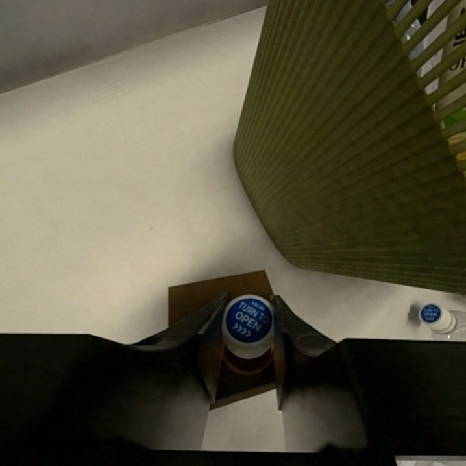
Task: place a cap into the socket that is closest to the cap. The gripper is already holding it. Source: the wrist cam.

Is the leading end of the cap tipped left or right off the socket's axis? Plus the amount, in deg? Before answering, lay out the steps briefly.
Leading end at (249,330)
10 mm back along its center line: (249,322)
If it were straight, that would be at (250,322)
The difference has a component of 1.0 px left
At about 1.82 px/mm, that's 1.0 / 1.82 = 0.5 mm
Its rear end leans asin(0.5 / 10) = 3° that way, so its leading end points right
Answer: 3° right
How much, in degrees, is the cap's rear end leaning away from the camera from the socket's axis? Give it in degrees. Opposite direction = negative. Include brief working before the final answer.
Leading end at (249,330)
10 mm back along its center line: (249,322)
If it were straight, that would be at (250,322)
The difference has a component of 0.2 px closer to the camera
At about 1.77 px/mm, that's 0.2 / 1.77 = 0.1 mm
Its rear end leans asin(0.1 / 10) = 1° that way, so its leading end points farther from the camera
Answer: -1
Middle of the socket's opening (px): (248,343)
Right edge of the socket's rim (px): (272,346)
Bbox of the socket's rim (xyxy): [223, 319, 272, 370]
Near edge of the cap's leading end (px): (245,358)
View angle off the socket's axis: 19°
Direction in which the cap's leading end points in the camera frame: [-0.03, 0.69, 0.72]
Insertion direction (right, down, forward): [-0.09, 0.69, 0.72]
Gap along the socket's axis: 22.2 mm
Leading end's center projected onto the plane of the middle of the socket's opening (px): (247,343)
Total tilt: 3°
